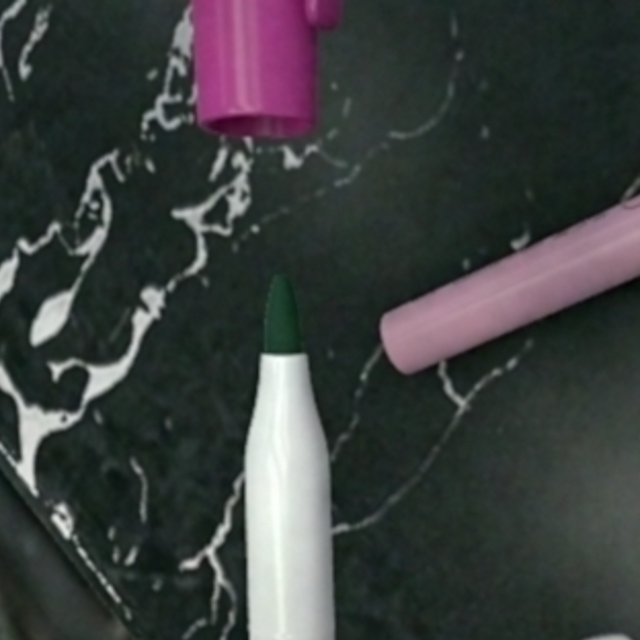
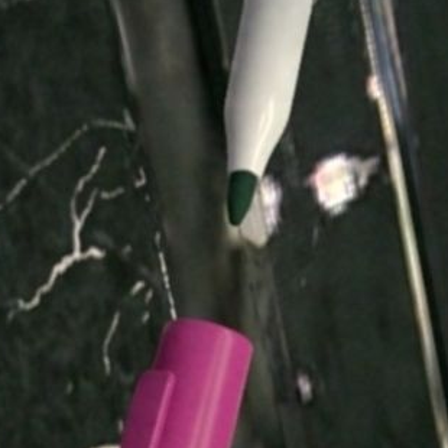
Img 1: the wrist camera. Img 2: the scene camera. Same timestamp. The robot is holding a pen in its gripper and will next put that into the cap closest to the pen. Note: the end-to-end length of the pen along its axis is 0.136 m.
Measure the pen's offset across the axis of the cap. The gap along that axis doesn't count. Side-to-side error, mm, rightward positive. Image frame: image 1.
1.7 mm
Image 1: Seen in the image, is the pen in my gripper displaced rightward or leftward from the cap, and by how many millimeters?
Rightward, 1.7 mm
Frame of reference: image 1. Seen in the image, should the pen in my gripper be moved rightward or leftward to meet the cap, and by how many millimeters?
Leftward, 1.7 mm
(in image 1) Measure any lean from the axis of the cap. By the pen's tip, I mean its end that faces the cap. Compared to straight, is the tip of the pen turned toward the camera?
Yes
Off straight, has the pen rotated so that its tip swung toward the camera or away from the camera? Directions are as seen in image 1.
Toward the camera
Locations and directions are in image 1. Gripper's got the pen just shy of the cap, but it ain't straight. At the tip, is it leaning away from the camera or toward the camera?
Toward
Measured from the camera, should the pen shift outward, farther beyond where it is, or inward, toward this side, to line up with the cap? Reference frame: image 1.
Outward
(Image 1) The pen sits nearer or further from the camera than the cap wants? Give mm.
Nearer, 4.1 mm.
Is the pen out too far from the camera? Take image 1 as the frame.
No
